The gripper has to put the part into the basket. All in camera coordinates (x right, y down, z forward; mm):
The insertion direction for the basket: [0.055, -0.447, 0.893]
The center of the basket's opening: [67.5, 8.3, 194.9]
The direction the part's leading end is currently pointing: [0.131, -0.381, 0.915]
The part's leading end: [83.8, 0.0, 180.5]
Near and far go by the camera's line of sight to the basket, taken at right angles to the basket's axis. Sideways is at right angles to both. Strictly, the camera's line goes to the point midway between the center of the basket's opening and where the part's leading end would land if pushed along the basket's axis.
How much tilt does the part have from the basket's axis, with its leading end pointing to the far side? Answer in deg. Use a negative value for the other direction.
+6
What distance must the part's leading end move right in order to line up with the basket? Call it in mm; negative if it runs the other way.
-21.7
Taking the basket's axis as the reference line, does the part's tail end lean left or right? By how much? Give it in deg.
Left, 1°
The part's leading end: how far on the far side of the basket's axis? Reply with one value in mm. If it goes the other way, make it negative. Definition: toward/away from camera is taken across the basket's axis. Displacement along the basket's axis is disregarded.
-1.0
